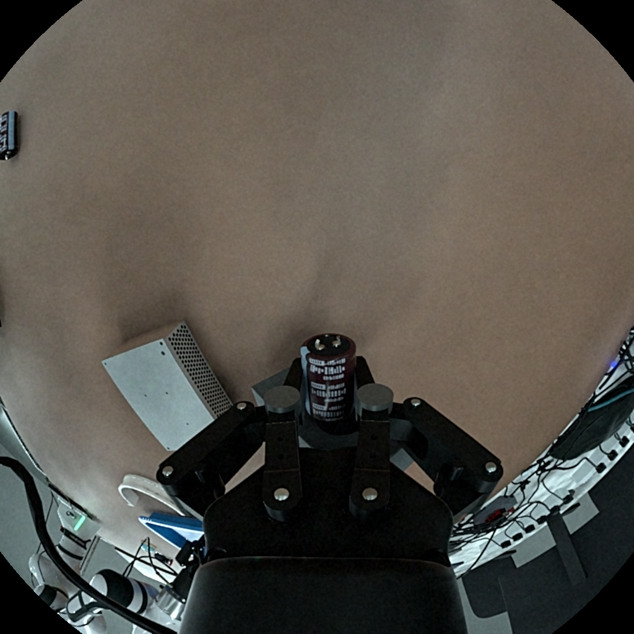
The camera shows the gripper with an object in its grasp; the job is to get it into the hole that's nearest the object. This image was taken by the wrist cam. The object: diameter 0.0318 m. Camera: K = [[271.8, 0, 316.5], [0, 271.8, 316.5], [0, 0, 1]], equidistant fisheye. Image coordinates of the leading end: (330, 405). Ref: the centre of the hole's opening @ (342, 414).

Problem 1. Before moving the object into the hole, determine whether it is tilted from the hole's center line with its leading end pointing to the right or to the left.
left

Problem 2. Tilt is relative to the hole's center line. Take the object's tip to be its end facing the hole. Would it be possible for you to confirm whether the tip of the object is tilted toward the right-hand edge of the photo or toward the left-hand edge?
It is tilted toward the left-hand edge.

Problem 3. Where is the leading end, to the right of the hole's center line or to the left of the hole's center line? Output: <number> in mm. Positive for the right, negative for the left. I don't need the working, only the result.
-7.2

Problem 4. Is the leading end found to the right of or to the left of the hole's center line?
left

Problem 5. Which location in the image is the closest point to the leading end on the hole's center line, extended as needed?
(342, 409)

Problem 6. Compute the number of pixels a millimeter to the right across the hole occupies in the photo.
1.5

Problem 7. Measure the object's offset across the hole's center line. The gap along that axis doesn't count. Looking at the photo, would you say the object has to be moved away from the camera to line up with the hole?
No

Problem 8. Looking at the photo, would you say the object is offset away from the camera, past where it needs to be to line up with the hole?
Yes

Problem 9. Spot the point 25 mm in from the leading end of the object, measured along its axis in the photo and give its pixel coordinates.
(329, 375)

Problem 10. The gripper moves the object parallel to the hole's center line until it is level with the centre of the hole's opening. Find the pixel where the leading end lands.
(331, 410)

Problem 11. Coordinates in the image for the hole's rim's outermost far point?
(339, 396)

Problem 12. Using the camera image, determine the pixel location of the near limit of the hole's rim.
(346, 434)

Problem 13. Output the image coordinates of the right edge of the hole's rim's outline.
(370, 409)

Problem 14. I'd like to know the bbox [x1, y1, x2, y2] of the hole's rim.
[315, 396, 370, 435]

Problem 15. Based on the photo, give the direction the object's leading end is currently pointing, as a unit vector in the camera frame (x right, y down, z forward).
[0.05, 0.92, 0.40]

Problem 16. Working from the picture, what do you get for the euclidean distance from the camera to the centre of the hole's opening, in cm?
18.1 cm

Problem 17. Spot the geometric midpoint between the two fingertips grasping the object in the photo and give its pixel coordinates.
(329, 371)

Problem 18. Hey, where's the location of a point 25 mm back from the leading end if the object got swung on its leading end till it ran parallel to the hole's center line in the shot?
(324, 375)
